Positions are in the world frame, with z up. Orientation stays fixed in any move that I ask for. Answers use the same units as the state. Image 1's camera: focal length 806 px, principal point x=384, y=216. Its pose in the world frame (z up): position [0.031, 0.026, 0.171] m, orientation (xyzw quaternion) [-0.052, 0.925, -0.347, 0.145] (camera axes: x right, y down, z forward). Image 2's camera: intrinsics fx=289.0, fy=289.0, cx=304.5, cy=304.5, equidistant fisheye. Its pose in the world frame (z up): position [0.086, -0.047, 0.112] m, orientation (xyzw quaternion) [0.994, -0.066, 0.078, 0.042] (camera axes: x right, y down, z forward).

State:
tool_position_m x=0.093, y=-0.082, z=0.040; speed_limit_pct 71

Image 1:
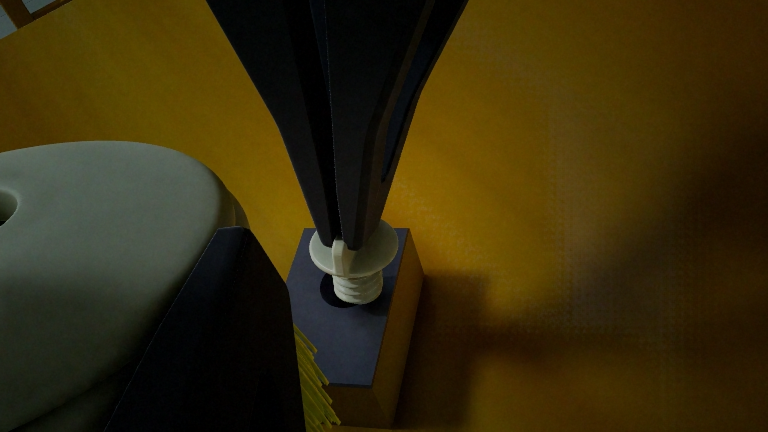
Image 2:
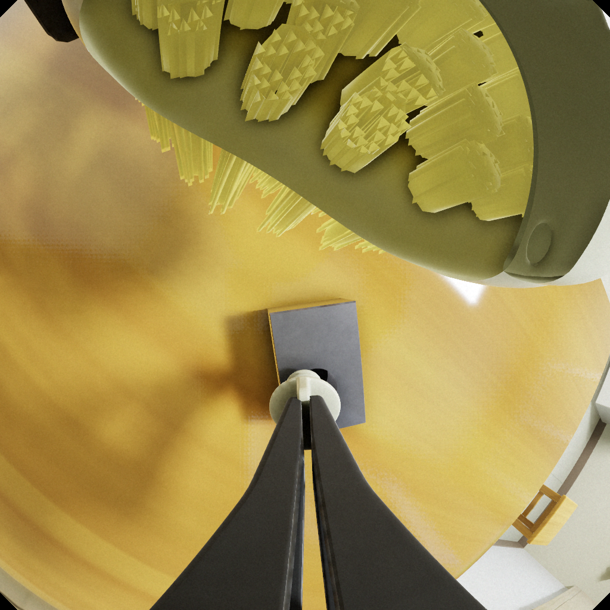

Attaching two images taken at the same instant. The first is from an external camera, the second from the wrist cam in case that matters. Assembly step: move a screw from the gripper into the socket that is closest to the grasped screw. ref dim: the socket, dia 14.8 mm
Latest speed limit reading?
71%
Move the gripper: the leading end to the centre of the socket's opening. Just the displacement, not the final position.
x=0.004, y=-0.004, z=-0.003
